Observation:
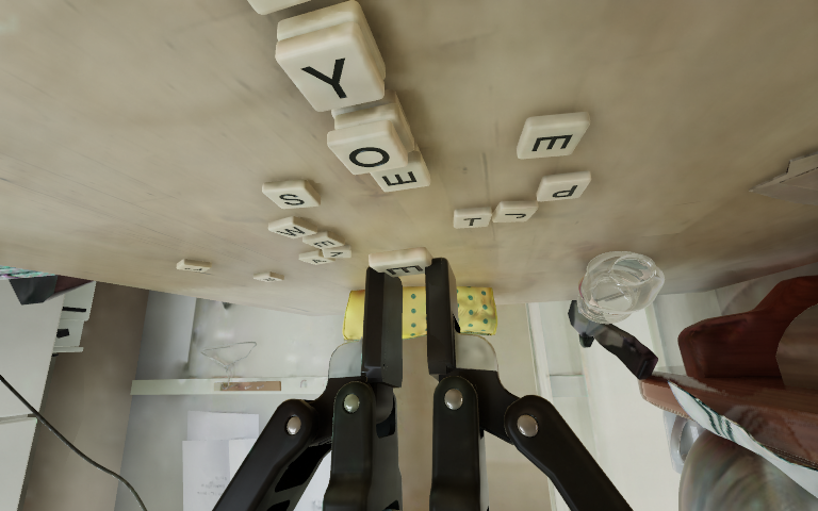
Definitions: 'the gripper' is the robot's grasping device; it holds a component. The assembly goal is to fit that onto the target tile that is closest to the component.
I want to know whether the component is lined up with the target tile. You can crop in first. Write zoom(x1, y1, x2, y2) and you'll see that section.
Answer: zoom(330, 130, 510, 310)
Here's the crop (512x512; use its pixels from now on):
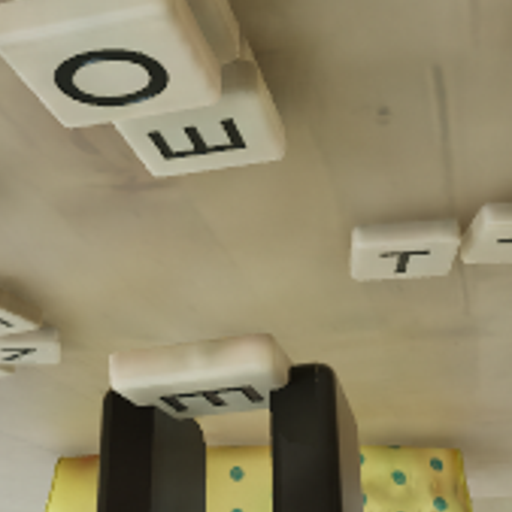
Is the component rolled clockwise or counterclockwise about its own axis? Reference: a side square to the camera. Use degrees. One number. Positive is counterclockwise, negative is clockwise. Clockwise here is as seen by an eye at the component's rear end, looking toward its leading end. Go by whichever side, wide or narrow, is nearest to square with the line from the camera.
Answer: 14
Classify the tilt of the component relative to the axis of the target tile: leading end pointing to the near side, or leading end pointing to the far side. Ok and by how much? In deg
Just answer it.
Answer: far side, 1°
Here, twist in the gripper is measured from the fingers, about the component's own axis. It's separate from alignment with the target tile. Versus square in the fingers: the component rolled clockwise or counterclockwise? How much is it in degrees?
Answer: clockwise, 1°
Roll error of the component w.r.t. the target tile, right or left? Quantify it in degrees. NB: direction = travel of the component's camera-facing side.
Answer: 0°
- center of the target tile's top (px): (200, 140)
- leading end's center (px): (209, 363)
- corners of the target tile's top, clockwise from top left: (102, 116), (257, 90), (288, 161), (153, 181)
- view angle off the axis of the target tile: 62°
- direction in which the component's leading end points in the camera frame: [-0.06, -0.96, 0.28]
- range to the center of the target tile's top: 13.0 cm
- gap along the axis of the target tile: 29.4 mm
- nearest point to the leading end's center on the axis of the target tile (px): (207, 363)
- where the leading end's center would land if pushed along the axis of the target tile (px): (202, 138)
